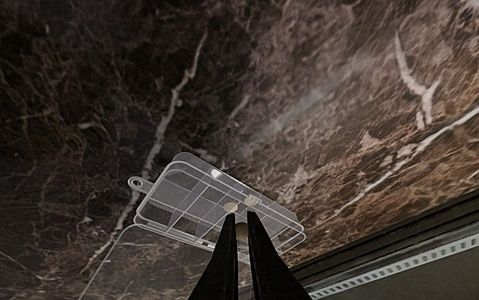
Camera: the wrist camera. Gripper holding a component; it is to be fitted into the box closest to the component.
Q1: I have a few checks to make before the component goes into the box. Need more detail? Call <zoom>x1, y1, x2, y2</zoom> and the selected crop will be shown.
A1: <zoom>190, 170, 290, 270</zoom>
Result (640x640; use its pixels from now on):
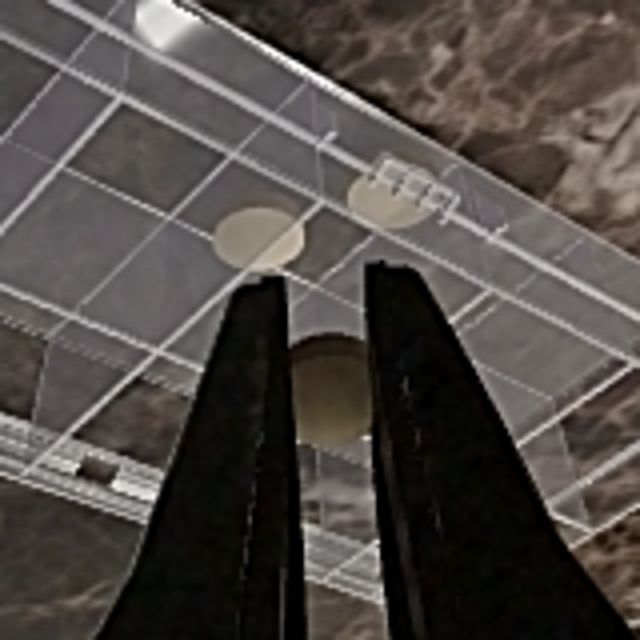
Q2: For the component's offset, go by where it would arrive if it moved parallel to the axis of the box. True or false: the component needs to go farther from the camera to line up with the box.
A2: True
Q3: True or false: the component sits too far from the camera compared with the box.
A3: False
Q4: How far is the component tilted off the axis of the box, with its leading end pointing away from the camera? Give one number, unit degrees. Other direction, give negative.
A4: +12.5
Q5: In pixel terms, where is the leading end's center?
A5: (328, 367)
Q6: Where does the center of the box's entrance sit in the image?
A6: (323, 320)
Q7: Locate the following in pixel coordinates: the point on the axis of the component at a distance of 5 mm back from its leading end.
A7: (330, 407)
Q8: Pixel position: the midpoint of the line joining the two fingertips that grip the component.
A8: (325, 322)
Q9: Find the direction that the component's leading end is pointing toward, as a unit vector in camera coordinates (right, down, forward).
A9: [-0.04, -0.30, 0.95]
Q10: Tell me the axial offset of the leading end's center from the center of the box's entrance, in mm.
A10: 9 mm
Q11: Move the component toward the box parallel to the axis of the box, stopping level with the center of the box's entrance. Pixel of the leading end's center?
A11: (322, 295)
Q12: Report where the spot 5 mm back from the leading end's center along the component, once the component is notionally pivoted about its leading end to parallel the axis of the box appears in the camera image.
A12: (331, 414)
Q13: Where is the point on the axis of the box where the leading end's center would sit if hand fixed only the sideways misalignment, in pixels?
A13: (329, 393)
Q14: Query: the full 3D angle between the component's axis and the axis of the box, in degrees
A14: 12.5 degrees
